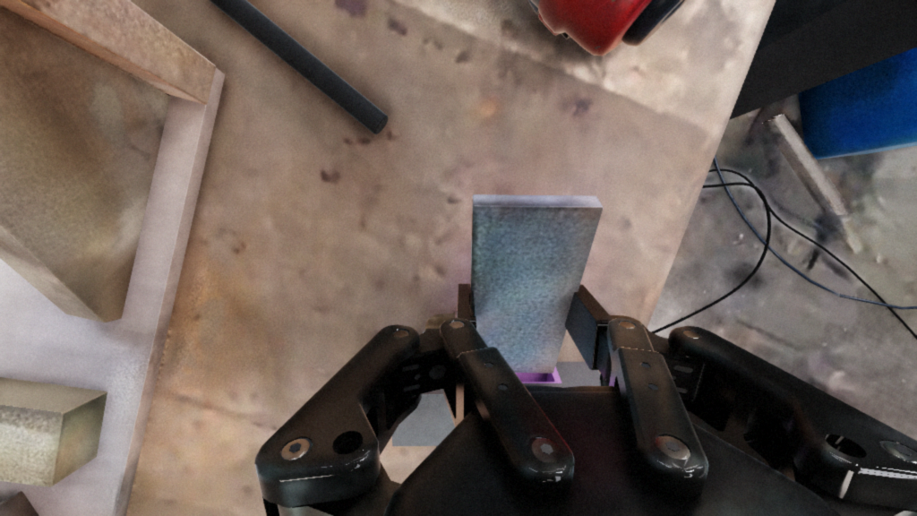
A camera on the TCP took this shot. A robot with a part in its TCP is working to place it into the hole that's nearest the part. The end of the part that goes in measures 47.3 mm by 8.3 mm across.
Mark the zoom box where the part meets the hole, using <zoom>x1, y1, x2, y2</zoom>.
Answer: <zoom>380, 150, 700, 470</zoom>
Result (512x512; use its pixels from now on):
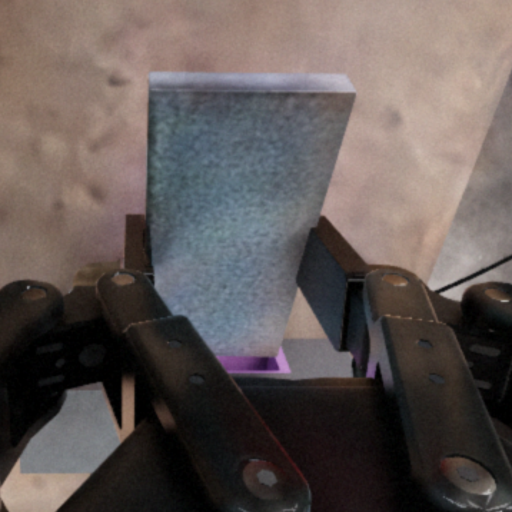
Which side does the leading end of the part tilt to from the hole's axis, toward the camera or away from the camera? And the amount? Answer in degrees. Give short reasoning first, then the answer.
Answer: If it were straight, the part would be seen about 46° from end-on
It's seen about 33° from end-on
Its rear end leans 46 - 33 = 13° toward the camera, so its leading end points away from the camera
Final answer: 13° away
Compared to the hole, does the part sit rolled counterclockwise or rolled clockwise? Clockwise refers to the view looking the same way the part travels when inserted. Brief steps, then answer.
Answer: Across its leading end, its midline runs from (142, 346) to (275, 346)
Matched to the hole, that would run from (142, 349) to (274, 344)
So it's rolled about 2° clockwise
Final answer: clockwise
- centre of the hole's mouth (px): (207, 359)
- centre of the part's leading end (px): (208, 346)
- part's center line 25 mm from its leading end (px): (216, 303)
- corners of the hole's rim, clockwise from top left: (136, 347), (271, 347), (280, 370), (138, 371)
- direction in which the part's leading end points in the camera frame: [0.00, 0.76, 0.65]
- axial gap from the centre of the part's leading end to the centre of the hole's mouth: 6.0 mm
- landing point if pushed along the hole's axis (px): (206, 359)
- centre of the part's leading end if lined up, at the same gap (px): (209, 346)
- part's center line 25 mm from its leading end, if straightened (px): (217, 291)
